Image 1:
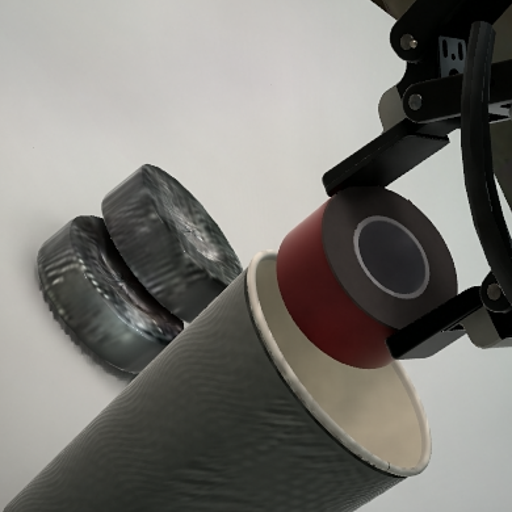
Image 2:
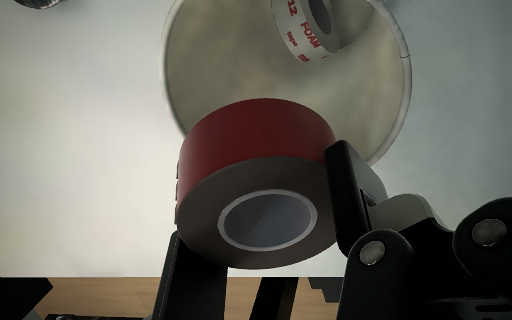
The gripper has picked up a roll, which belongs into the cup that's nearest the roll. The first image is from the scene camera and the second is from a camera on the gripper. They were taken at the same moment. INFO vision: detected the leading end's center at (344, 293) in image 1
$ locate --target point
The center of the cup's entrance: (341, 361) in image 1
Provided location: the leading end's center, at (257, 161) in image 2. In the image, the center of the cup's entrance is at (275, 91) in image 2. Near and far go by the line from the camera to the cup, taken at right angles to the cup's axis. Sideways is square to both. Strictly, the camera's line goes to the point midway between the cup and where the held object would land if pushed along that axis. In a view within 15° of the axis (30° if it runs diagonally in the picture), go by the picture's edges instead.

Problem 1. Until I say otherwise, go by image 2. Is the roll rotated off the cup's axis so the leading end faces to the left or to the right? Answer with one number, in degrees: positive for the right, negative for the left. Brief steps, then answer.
Leading end at (257, 161)
20 mm back along its center line: (264, 208)
If it were straight, that would be at (241, 198)
The difference has a component of 25.7 px to the right
At about 3.34 px/mm, that's 25.7 / 3.34 = 7.7 mm
Its tail end leans asin(7.7 / 20) = 23° that way, so its leading end points to the left
So: -23

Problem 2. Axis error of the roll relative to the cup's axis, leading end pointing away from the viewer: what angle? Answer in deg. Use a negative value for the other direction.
-3

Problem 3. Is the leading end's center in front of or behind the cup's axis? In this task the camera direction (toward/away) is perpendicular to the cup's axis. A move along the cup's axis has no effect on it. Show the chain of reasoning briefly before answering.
Image 2: leading end at (257, 161), cup at (275, 91)
Image 1: leading end at (344, 293), cup at (341, 361)
Let g be the gap along the axis, d the offset away from image 2's camera, and s the offset to the right in image 2
s ≈ 4.9 mm
In image 2 it looks 23.1 mm out along the axis: 0.46 g + 0.89 d - 0.03 s = 23.1
In image 1 it looks 14.0 mm out along the axis: 0.94 g - 0.06 d - 0.34 s = 14.0
Solving: g = 17.7 mm, d = 16.9 mm
So: Behind

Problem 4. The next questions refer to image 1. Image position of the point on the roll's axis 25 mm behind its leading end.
(391, 257)

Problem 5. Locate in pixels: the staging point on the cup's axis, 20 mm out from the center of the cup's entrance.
(387, 324)

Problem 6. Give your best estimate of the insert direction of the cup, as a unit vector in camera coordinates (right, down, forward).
[-0.73, 0.60, 0.32]

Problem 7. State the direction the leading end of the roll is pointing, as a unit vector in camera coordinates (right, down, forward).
[-0.57, 0.48, 0.66]

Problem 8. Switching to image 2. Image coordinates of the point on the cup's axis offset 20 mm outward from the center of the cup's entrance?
(261, 118)

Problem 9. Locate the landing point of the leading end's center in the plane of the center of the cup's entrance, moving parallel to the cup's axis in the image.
(269, 135)

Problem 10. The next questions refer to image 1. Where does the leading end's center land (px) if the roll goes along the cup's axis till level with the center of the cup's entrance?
(303, 326)

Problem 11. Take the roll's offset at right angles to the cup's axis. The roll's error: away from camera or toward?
Toward the camera.

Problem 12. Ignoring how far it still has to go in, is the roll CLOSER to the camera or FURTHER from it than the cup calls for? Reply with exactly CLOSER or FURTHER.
CLOSER
